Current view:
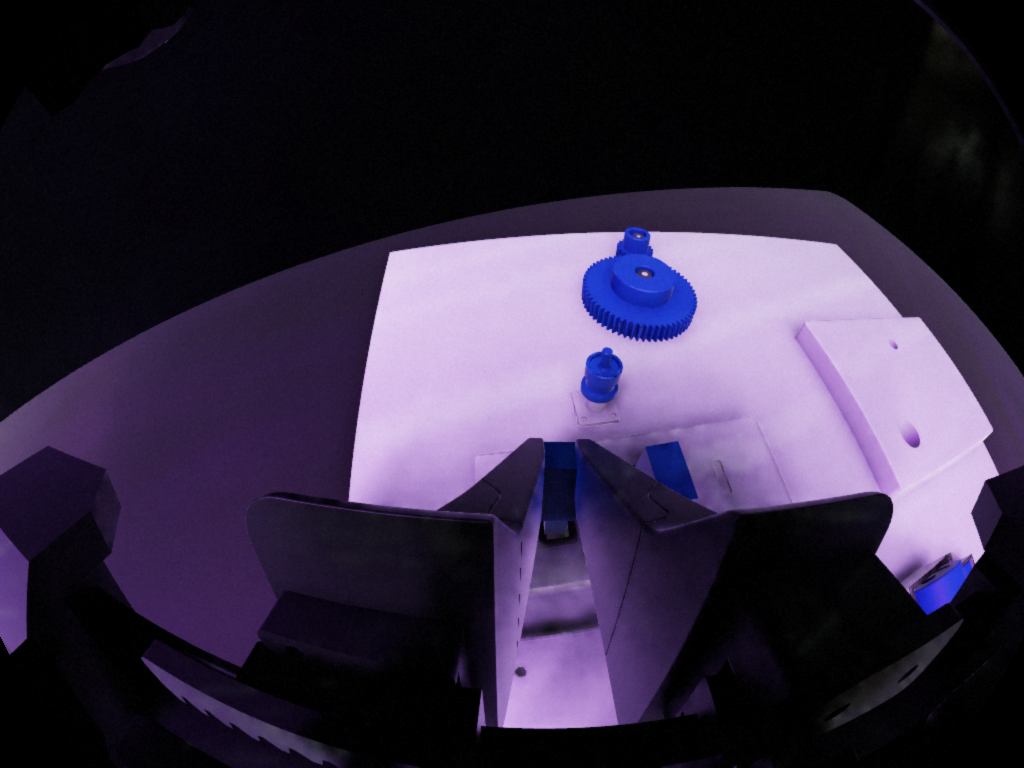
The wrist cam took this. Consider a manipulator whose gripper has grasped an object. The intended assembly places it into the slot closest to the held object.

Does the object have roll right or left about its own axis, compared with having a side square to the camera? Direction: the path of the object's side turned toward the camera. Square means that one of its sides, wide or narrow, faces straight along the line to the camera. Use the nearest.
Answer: Right

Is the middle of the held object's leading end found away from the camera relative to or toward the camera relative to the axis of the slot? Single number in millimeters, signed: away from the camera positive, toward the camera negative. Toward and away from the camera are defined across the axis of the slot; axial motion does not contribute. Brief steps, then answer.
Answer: Leading end at [553, 509], slot at [553, 510]
Gap along the axis ≈ 6.3 mm
Pushed straight in, it lands at [552, 516]
Its miss has a component of 5.6 px toward the camera
Scale that way ≈ 2.81 px/mm
Offset = 5.6 / 2.81 = 2.0 mm
Answer: -2.0

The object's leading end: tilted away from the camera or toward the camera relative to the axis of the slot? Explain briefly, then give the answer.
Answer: Leading end at [553, 509]
20 mm back along its center line: [559, 469]
If it were straight, that would be at [558, 484]
The difference has a component of 15.4 px away from the camera
At about 3.29 px/mm, that's 15.4 / 3.29 = 4.7 mm
Its top leans asin(4.7 / 20) = 14° that way, so its leading end points toward the camera
Answer: Toward

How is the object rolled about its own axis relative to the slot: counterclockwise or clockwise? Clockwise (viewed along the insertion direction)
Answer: Clockwise

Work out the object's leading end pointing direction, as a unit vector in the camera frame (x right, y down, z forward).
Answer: [0.01, 0.79, 0.61]

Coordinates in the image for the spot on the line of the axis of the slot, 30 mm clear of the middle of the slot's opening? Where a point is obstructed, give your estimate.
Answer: [560, 471]

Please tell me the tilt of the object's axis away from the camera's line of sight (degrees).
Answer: 34°
